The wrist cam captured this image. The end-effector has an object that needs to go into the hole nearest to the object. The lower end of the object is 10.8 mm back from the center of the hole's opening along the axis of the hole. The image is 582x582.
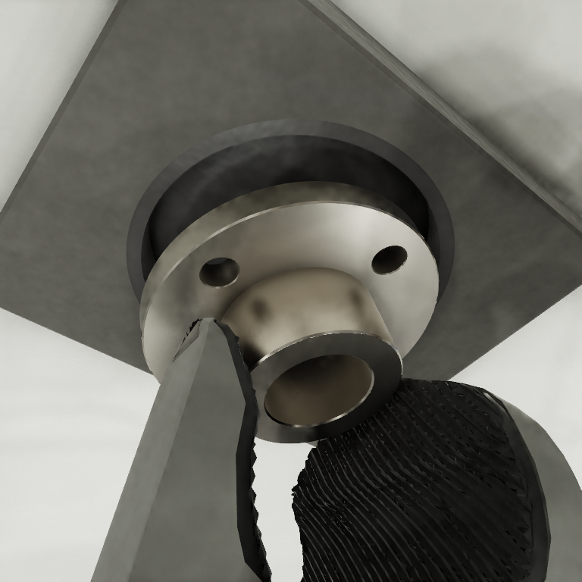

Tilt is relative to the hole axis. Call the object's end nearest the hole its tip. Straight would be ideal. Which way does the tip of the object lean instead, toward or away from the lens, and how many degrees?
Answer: Toward the lens, 4°
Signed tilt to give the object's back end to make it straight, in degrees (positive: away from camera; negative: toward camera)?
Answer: -4°
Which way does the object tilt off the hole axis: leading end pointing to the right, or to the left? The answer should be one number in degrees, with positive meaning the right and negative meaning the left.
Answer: -12
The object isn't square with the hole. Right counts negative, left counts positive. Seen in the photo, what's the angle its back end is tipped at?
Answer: -12°
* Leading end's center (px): (289, 305)
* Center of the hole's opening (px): (291, 271)
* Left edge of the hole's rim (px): (144, 279)
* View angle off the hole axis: 39 degrees
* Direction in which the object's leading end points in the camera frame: [-0.24, -0.67, 0.70]
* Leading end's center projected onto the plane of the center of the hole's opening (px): (287, 270)
